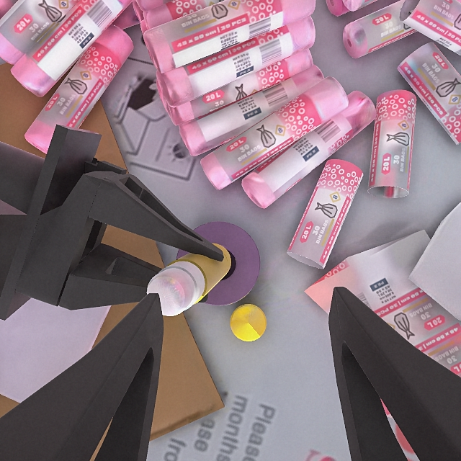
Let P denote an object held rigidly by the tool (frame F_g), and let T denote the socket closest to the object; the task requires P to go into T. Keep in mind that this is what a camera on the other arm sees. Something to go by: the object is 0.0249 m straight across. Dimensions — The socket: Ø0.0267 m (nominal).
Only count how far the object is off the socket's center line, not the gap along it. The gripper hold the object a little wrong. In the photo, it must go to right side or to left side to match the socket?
Right side

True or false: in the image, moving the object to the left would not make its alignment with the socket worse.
False

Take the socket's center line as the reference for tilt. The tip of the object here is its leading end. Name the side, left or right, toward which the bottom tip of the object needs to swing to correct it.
left

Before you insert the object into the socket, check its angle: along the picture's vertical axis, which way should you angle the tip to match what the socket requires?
Down

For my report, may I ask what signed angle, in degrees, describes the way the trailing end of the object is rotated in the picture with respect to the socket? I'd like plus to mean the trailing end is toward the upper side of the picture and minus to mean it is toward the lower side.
-16°

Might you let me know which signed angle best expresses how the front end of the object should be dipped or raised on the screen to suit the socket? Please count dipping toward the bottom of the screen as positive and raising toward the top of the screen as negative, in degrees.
+16°
